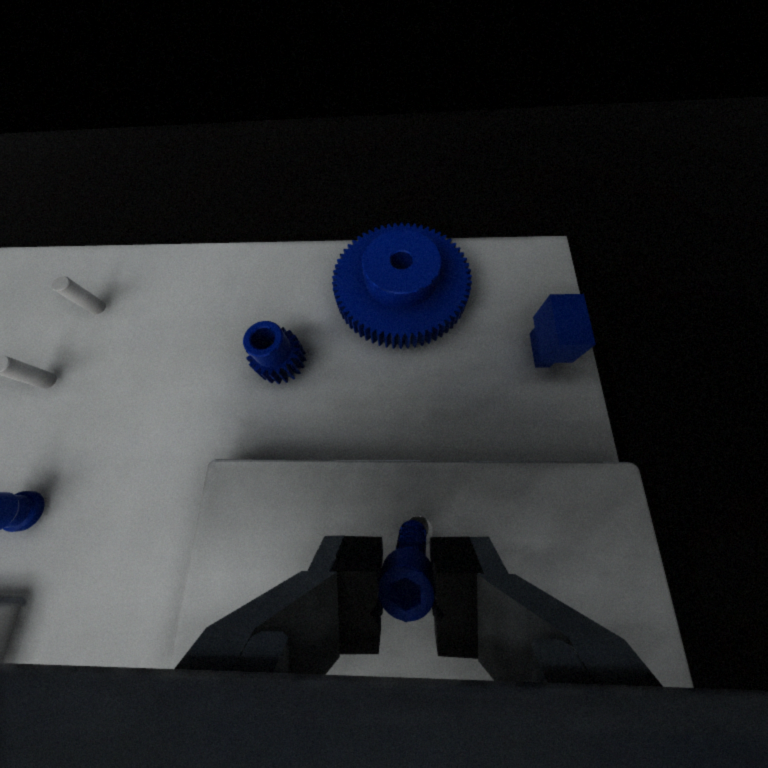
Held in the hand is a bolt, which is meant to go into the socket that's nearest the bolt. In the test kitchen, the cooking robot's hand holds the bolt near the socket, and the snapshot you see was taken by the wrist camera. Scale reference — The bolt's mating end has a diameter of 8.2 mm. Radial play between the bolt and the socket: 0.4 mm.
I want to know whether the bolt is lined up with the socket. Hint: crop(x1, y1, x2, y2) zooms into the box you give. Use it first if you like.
crop(350, 480, 480, 610)
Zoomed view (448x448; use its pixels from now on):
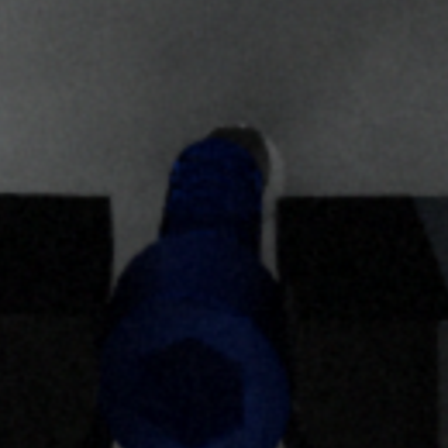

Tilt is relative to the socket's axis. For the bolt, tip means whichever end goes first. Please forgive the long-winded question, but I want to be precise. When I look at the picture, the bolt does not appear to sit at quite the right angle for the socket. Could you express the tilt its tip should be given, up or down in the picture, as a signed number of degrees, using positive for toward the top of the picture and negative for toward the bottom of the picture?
-22°

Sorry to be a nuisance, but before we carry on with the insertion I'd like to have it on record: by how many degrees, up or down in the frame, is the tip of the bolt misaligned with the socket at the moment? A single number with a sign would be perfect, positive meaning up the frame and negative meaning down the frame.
+22°

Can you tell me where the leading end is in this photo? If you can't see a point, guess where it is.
(216, 180)

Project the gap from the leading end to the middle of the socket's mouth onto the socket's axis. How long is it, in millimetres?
Can't tell exactly when looking along the axis: probably 0 to 10 mm. A side view would settle it.

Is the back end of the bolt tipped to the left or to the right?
left

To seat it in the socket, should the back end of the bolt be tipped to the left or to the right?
right

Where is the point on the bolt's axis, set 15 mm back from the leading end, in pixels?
(205, 277)

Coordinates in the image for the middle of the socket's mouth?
(236, 176)

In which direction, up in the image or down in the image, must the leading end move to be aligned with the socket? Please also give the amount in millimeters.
0.3 mm down

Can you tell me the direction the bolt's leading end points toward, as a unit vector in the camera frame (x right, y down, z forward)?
[0.15, -0.03, 0.99]

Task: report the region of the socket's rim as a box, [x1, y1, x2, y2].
[188, 125, 284, 229]

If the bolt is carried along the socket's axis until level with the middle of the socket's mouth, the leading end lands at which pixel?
(213, 173)

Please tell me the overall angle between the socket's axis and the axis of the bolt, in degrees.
23
